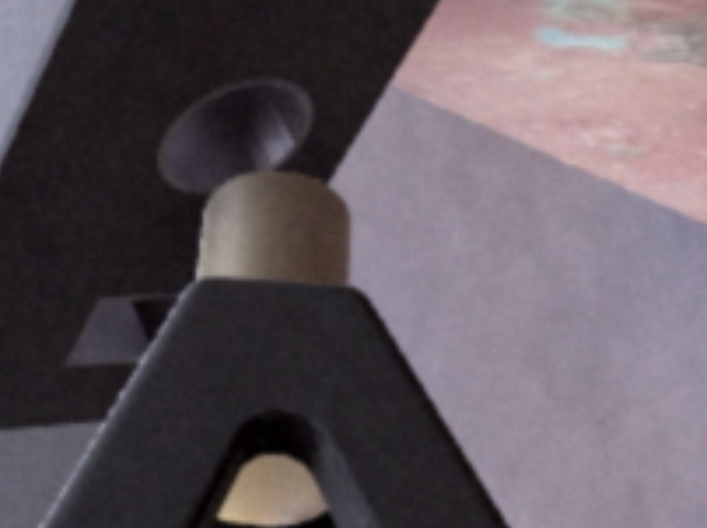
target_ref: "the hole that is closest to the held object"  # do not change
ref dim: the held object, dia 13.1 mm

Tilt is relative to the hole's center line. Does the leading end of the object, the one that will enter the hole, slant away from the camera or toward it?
away

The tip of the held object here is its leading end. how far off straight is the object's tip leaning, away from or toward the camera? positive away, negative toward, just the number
+10°

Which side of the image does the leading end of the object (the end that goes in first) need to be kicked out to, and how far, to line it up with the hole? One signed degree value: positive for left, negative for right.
24°

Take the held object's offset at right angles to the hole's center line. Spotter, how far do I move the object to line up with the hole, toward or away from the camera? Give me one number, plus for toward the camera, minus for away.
-2.1 mm

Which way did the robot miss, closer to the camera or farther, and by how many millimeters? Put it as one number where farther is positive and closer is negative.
-2.1 mm

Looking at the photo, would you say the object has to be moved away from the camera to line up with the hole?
Yes
